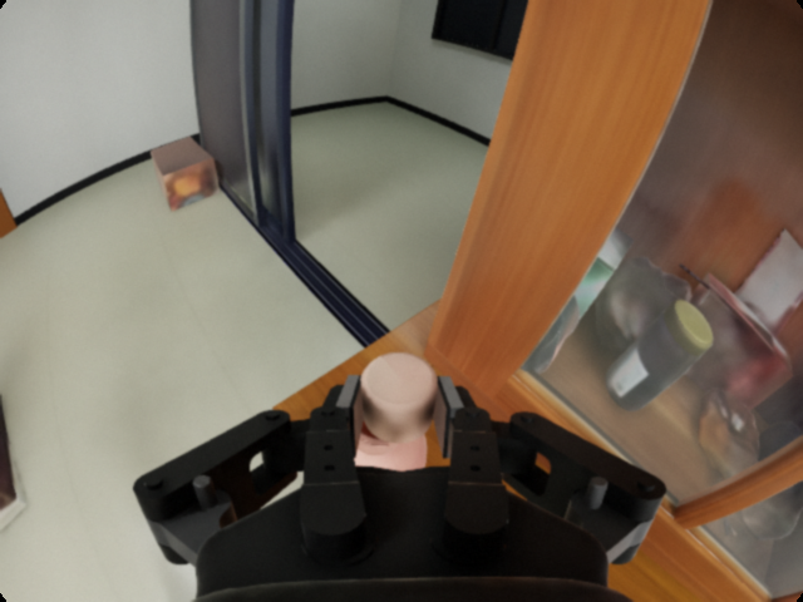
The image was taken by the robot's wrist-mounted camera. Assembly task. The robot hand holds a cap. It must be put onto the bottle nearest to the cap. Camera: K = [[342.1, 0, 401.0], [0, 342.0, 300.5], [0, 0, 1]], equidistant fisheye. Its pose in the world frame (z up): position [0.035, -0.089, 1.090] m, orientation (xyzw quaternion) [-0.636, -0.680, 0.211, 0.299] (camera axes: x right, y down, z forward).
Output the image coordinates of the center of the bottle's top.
x=378, y=415

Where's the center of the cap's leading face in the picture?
x=398, y=413

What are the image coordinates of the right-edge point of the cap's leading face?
x=432, y=419

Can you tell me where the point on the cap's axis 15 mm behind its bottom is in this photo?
x=398, y=395

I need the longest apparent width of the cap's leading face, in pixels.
69

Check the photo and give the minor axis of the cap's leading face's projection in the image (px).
57

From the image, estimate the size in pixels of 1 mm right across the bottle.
2.0

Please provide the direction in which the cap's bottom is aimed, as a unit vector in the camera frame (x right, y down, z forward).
[-0.03, 0.79, 0.61]

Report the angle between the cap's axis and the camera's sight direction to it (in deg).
33

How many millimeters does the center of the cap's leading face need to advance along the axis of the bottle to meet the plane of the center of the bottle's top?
10.5 mm

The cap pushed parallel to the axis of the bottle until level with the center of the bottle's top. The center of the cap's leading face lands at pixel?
x=395, y=421

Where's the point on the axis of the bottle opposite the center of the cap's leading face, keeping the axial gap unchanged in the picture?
x=380, y=406

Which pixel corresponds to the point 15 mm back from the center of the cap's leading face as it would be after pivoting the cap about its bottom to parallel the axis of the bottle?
x=402, y=400

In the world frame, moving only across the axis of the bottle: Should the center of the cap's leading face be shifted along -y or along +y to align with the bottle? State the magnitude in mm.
8.8 mm -y

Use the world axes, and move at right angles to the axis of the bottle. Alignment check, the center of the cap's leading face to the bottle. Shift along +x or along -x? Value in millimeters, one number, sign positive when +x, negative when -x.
-2.7

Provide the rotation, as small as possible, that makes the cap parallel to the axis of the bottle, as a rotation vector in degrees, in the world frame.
[-7, 10, 0]

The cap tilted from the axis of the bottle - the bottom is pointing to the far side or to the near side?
Near side

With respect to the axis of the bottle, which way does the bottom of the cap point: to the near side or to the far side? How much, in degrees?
8 degrees to the near side

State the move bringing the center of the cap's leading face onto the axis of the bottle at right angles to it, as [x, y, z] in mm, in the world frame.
[-2.7, -8.8, 0.0]

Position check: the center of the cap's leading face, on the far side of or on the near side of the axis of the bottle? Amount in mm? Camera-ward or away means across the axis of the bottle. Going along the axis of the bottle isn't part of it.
0.8 mm to the near side
